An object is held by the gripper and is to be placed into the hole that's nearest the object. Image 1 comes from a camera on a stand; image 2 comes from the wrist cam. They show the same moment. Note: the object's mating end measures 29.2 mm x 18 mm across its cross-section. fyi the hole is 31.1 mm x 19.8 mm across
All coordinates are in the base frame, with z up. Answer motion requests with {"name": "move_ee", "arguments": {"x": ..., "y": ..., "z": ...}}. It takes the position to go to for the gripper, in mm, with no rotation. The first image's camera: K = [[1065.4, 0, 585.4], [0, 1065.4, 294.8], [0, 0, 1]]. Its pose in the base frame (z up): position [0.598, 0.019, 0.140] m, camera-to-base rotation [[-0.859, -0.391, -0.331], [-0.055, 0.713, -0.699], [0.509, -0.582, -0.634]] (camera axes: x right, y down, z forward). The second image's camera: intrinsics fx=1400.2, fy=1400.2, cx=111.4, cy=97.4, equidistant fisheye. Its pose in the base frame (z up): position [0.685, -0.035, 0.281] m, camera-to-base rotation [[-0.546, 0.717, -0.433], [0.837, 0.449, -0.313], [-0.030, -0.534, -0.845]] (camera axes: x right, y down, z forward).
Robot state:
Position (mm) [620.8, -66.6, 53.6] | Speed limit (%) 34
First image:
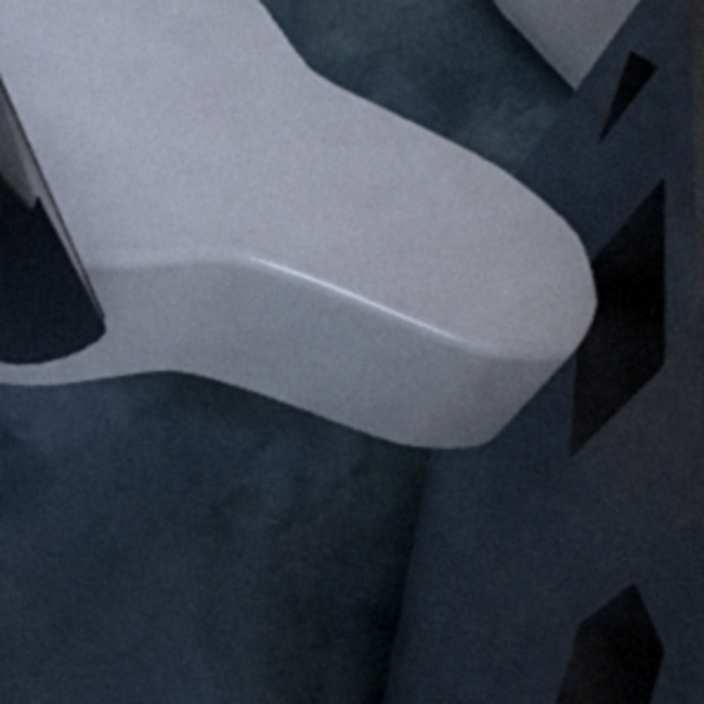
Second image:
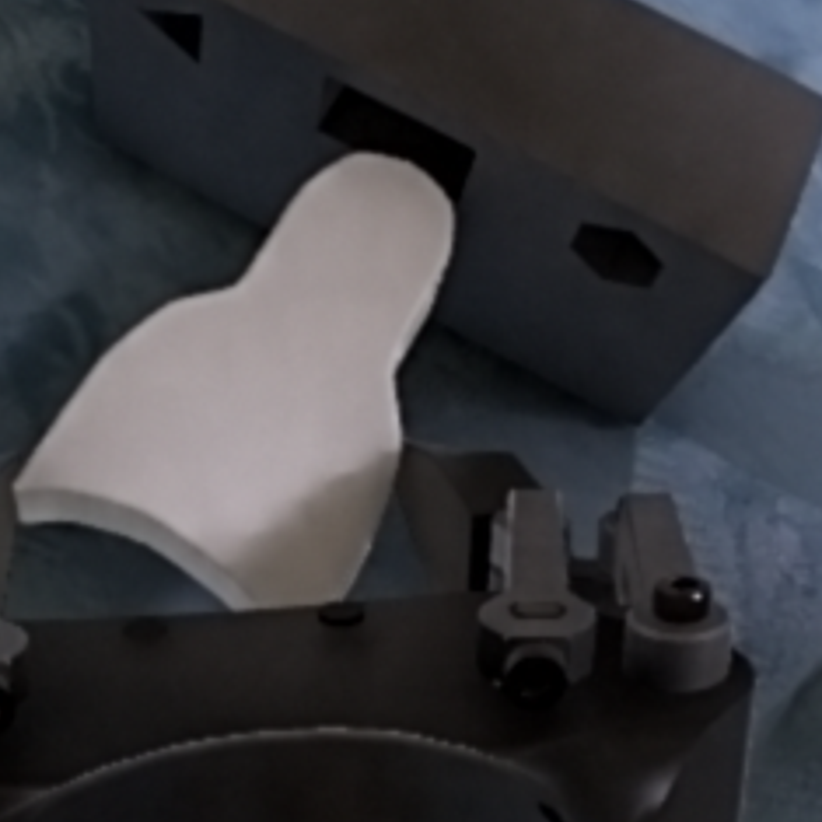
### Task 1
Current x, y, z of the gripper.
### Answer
[620.8, -66.6, 53.6]

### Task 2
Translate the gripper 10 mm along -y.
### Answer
{"name": "move_ee", "arguments": {"x": 620.8, "y": -76.6, "z": 53.6}}
